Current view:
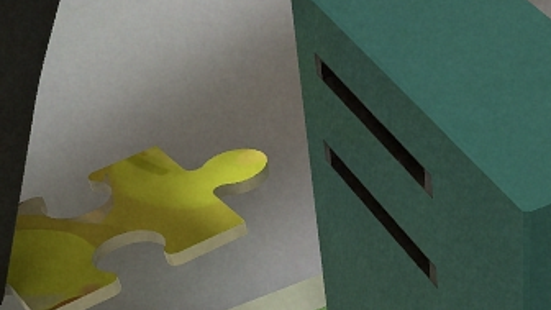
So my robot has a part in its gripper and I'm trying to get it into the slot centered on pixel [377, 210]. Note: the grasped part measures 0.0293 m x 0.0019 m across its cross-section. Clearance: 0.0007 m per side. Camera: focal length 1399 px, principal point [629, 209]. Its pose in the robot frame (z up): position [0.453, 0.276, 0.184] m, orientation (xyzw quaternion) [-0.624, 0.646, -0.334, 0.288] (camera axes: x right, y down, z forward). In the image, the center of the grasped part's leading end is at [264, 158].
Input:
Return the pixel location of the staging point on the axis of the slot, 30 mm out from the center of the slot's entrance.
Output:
[171, 283]
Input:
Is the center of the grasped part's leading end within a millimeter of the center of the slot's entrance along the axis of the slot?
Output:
No
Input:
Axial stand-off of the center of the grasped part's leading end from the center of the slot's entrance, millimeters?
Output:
9 mm
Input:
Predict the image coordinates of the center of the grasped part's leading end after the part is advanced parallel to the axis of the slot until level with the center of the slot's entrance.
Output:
[318, 141]
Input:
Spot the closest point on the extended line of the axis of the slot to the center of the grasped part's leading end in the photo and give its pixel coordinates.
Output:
[321, 230]
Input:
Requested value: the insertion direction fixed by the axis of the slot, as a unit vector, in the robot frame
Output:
[0.53, -0.85, 0.00]
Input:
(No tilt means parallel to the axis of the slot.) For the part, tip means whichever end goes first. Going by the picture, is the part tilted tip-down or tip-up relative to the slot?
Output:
tip-up
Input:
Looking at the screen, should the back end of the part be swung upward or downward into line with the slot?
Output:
upward
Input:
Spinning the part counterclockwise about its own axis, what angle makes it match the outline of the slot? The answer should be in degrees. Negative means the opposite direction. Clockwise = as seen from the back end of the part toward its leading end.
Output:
-8
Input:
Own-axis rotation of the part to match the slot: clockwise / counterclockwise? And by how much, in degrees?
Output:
8 deg clockwise
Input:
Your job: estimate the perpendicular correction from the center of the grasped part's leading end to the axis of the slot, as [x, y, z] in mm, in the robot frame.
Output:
[-16.4, -10.1, -0.4]
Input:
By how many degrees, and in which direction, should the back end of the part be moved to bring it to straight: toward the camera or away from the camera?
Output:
2°, away from the camera
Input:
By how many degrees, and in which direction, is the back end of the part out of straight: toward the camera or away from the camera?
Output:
2°, toward the camera
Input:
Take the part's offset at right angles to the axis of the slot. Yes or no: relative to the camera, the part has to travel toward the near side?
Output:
Yes
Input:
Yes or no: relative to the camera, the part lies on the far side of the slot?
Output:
Yes
